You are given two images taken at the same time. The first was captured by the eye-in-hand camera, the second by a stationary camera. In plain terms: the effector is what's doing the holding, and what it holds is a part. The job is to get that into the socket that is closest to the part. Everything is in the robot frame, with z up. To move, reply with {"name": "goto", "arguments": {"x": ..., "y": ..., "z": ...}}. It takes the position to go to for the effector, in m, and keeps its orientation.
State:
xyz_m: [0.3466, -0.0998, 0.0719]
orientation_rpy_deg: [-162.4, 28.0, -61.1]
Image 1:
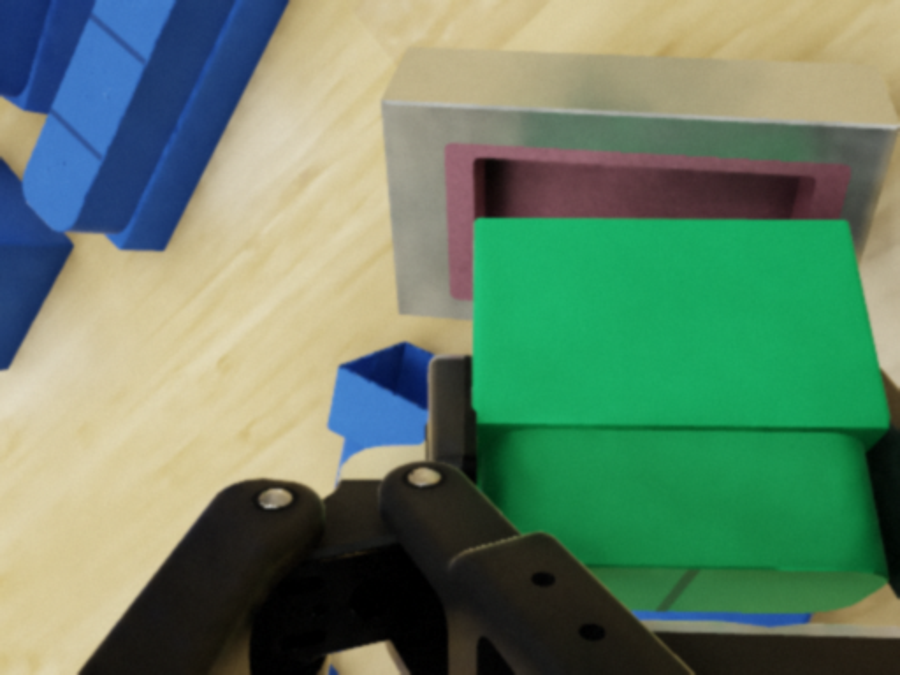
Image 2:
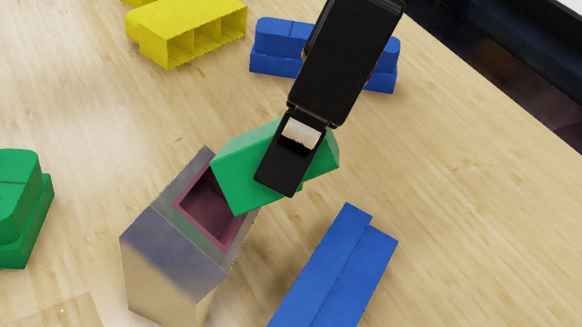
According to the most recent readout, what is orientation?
[-162.4, 28.0, -61.1]
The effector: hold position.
{"name": "goto", "arguments": {"x": 0.3466, "y": -0.0998, "z": 0.0719}}
